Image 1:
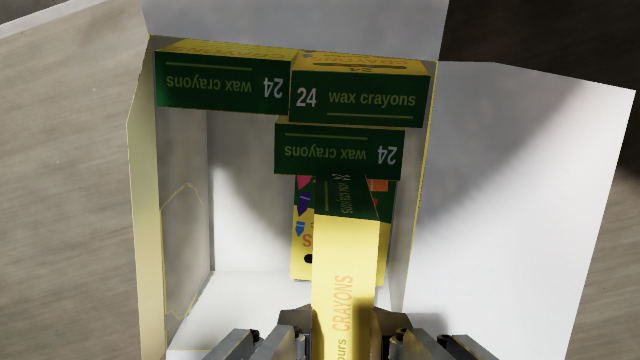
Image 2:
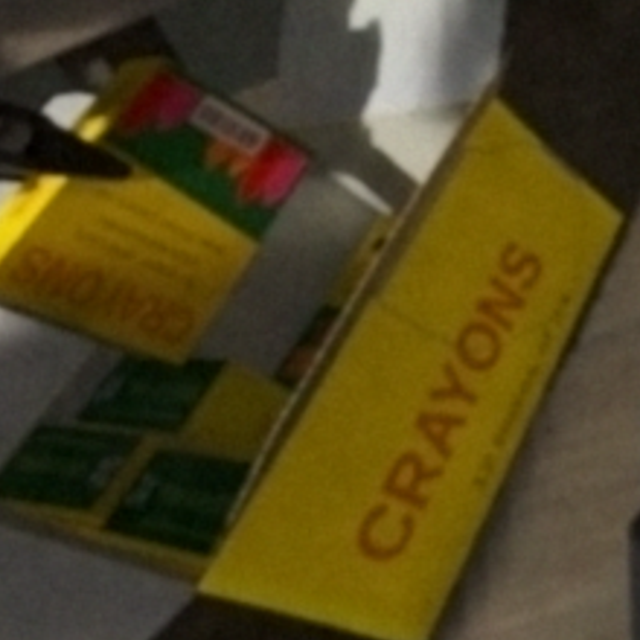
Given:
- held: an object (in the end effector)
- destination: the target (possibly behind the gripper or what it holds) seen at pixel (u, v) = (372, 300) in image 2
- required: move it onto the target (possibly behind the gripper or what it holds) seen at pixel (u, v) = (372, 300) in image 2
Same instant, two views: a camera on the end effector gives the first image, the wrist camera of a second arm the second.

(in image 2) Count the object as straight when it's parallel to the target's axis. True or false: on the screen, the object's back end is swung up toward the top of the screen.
False
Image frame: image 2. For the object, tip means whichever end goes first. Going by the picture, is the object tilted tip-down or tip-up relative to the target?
tip-up
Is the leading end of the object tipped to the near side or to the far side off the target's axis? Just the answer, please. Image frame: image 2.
Far side
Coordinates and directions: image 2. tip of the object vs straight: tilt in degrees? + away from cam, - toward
+2°
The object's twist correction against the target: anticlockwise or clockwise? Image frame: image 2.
The twist correction is clockwise.
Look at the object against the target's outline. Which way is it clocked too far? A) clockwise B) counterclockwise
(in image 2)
B
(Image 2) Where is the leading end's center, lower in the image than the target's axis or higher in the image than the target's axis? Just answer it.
Lower
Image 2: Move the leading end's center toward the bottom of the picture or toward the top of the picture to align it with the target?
Up
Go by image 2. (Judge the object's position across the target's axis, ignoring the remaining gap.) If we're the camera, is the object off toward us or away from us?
toward us
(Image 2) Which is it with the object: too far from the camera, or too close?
Too close to the camera, 6.8 mm.
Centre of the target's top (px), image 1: (341, 222)
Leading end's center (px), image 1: (336, 254)
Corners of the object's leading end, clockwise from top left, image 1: (315, 170), (365, 173), (355, 331), (310, 328)
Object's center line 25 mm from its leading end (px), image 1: (335, 275)
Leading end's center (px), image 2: (235, 249)
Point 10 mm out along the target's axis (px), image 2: (355, 290)
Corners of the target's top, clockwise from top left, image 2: (381, 214), (475, 215), (360, 404), (261, 390)
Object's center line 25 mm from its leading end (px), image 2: (178, 220)
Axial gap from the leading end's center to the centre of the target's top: 0.0686 m
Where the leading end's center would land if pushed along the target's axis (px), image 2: (362, 323)
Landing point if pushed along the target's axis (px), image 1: (337, 206)
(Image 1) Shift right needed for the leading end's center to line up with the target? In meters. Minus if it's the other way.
+0.0029
